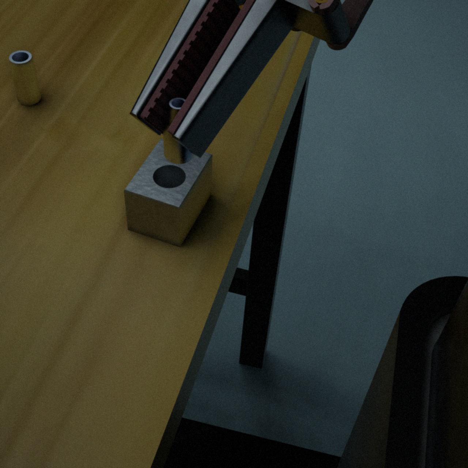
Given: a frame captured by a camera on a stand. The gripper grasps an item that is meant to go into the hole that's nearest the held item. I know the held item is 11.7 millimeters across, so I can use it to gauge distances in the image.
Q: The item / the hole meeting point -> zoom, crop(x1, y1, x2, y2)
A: crop(80, 100, 260, 280)
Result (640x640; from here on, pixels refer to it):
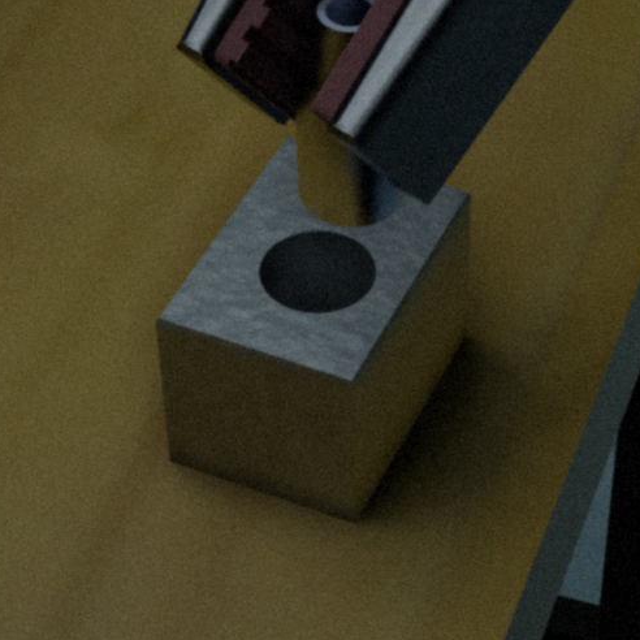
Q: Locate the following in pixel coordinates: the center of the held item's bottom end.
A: [351, 192]
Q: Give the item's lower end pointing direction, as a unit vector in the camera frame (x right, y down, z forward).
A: [-0.05, 0.66, 0.75]
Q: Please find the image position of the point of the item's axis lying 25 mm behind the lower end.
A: [349, 11]
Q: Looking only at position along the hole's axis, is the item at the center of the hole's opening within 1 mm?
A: no
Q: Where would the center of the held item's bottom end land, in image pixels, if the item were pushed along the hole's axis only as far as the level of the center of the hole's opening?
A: [353, 303]
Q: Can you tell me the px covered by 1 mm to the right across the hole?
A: 8.6
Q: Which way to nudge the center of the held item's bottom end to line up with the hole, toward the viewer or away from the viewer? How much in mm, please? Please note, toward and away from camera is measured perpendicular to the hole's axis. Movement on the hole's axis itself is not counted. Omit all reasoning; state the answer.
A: away, 5.4 mm
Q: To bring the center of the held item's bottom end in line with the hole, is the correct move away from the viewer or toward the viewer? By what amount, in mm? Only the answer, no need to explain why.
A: away, 5.4 mm
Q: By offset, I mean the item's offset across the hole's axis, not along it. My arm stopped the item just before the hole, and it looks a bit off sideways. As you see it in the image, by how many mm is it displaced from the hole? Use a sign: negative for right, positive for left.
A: -4.1 mm
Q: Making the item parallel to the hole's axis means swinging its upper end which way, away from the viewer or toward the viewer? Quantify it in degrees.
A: toward, 1°
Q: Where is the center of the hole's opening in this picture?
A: [317, 271]
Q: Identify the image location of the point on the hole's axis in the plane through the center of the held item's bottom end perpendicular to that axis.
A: [314, 160]
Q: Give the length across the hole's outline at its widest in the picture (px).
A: 117 px
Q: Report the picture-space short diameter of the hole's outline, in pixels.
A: 82 px
